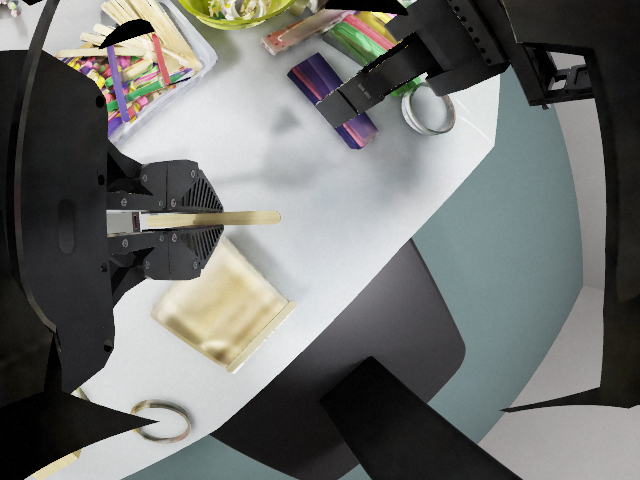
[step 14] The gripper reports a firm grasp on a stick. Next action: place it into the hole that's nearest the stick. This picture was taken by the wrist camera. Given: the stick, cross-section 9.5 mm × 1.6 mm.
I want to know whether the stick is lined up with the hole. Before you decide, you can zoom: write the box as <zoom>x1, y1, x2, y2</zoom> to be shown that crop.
<zoom>110, 170, 210, 270</zoom>
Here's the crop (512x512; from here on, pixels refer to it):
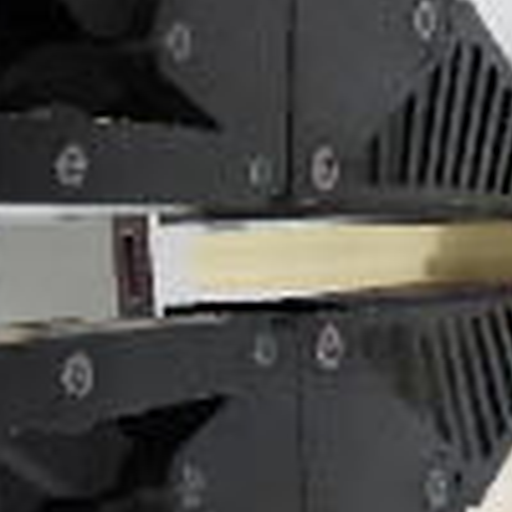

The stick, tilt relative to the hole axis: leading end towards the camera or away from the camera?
towards

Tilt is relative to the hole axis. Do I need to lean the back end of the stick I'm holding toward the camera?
Yes.

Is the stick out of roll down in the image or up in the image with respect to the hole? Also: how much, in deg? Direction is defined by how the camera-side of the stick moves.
Unclear from this view: somewhere between 14 degrees up and 17 degrees down. A closer look or another angle would help.

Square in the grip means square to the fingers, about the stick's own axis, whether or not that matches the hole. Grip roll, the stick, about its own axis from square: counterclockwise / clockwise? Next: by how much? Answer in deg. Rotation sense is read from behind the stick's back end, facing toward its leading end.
Unclear from this view: probably between 20 degrees clockwise and 11 degrees counterclockwise. I'd look again from closer, or from another side.

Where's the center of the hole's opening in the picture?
(130, 267)

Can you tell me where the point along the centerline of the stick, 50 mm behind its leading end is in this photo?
(464, 253)

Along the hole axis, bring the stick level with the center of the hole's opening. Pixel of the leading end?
(131, 267)

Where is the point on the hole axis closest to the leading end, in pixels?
(190, 264)

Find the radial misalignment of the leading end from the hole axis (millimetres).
0.1 mm
